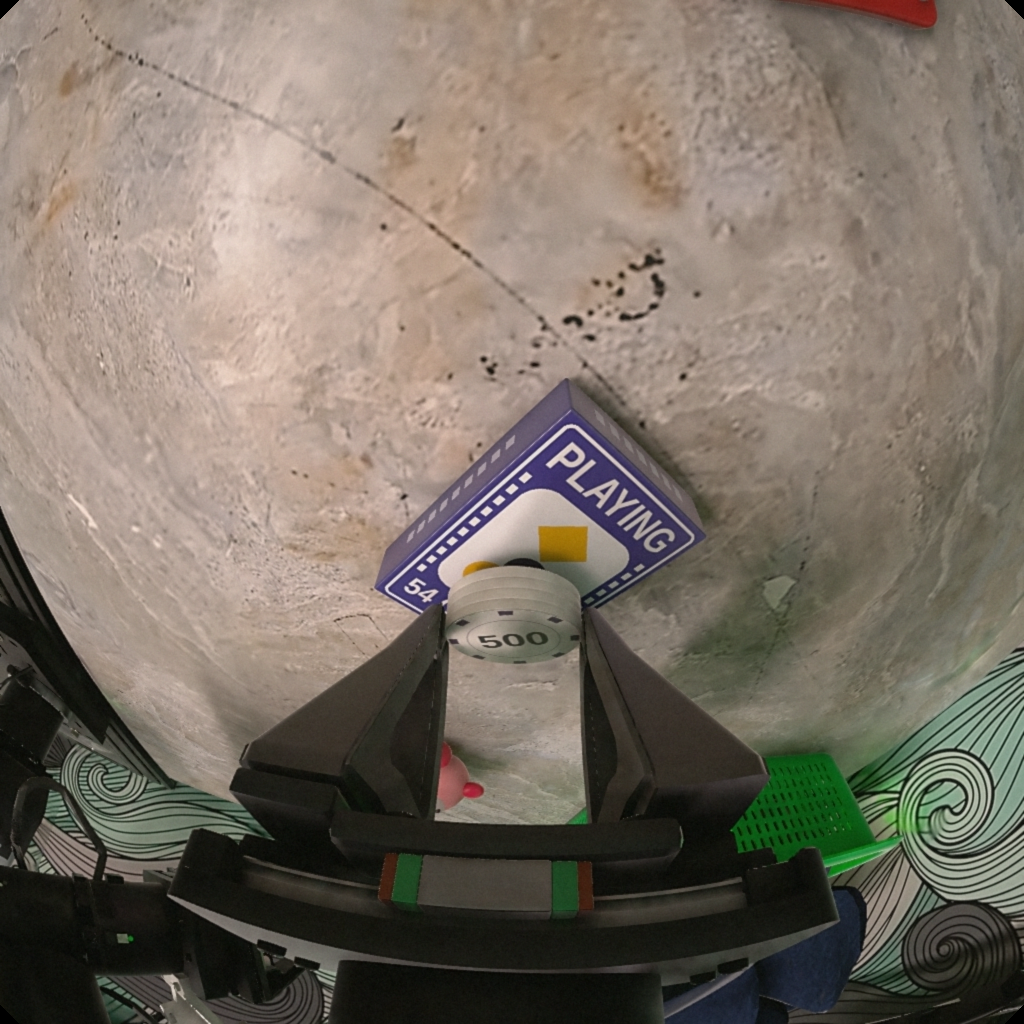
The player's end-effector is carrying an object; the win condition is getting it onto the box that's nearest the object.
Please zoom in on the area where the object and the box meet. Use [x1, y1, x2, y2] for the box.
[260, 260, 880, 880]
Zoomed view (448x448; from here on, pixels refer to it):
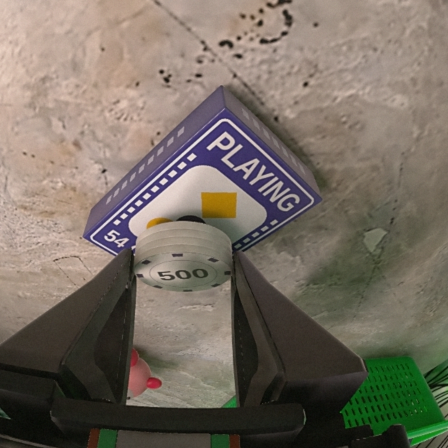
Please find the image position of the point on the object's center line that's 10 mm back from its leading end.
[183, 267]
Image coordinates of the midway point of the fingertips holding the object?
[183, 263]
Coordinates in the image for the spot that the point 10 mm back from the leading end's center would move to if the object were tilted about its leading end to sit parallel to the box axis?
[182, 264]
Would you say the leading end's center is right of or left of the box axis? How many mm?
5 mm left
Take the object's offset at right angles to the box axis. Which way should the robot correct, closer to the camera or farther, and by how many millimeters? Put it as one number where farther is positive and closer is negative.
-7 mm
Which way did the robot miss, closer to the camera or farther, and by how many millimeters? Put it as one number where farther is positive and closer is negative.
+7 mm
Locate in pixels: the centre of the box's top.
[196, 221]
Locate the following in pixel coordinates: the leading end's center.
[183, 245]
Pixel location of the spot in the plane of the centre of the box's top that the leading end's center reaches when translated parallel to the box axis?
[184, 233]
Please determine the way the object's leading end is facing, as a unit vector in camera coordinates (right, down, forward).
[0.02, -0.78, 0.62]
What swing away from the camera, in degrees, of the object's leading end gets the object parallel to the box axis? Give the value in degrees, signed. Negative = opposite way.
12.6
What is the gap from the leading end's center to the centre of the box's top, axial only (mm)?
7
